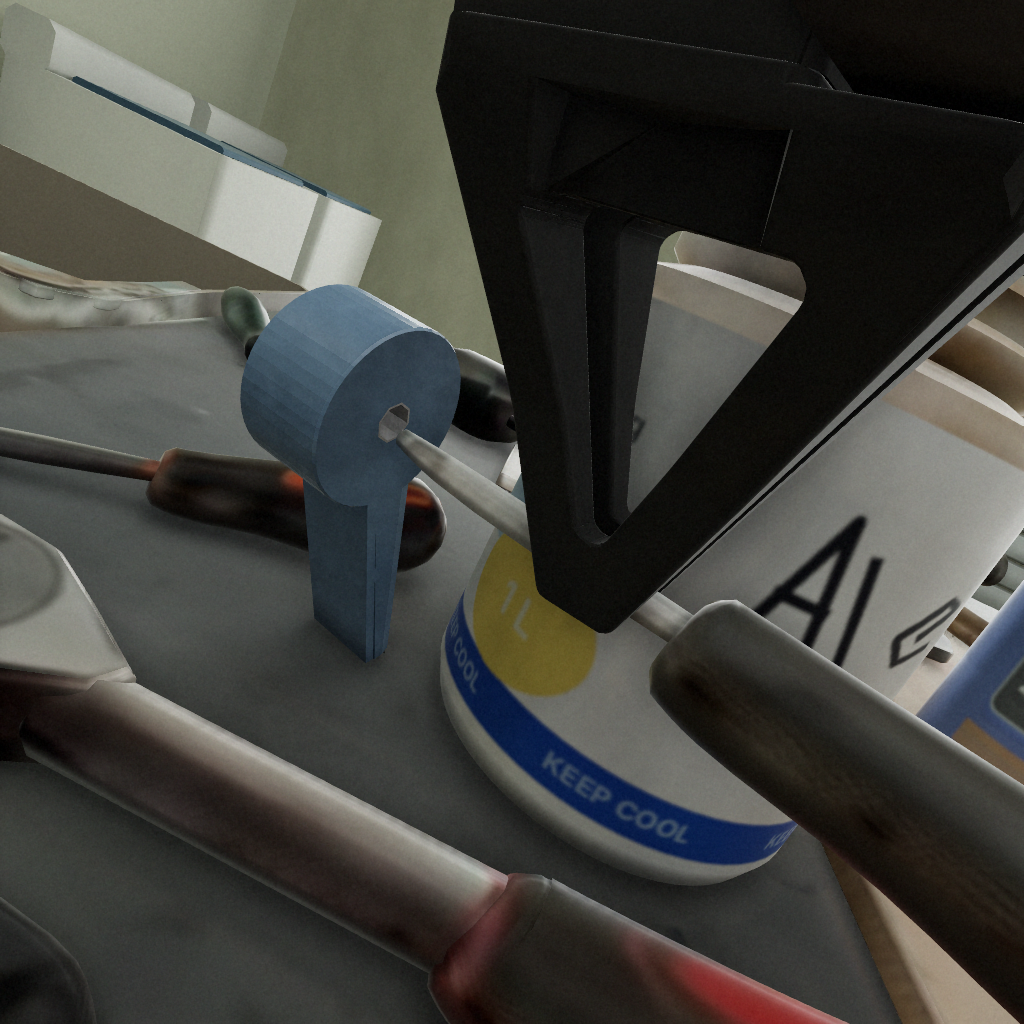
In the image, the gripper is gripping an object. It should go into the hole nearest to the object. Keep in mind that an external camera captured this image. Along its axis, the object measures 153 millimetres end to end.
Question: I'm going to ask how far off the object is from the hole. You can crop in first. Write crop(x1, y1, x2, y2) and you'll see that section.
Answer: crop(340, 340, 500, 500)
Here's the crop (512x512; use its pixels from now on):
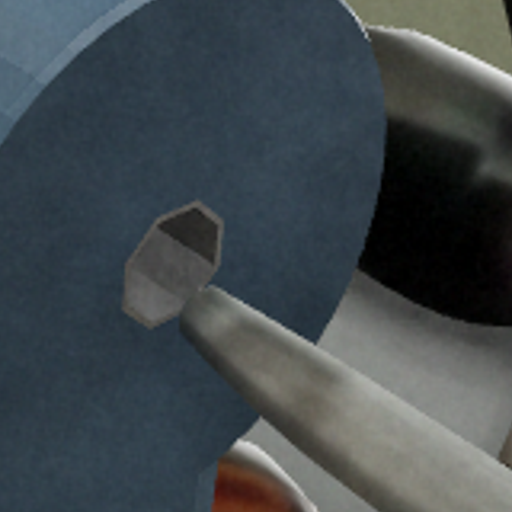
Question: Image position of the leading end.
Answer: (196, 309)
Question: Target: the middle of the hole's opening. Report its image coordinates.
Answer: (173, 265)
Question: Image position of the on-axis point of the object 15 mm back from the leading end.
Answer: (367, 438)
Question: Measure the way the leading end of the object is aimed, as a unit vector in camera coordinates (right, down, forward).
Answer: [-0.73, -0.54, 0.41]
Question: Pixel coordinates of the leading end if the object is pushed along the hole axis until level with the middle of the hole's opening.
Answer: (154, 281)
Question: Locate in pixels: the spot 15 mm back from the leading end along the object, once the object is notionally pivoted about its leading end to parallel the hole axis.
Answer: (376, 430)
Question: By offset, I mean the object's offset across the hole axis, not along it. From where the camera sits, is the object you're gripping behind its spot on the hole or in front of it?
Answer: In front
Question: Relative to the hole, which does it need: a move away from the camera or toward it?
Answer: away
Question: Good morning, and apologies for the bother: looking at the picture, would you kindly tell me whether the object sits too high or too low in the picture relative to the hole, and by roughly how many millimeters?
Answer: Too low, by 1.5 mm
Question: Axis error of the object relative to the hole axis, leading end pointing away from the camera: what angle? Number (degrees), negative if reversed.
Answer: +1
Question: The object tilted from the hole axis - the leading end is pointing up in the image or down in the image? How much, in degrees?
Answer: up, 3°
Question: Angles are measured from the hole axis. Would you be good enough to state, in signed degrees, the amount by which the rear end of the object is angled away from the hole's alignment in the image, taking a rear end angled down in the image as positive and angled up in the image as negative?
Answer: +3°
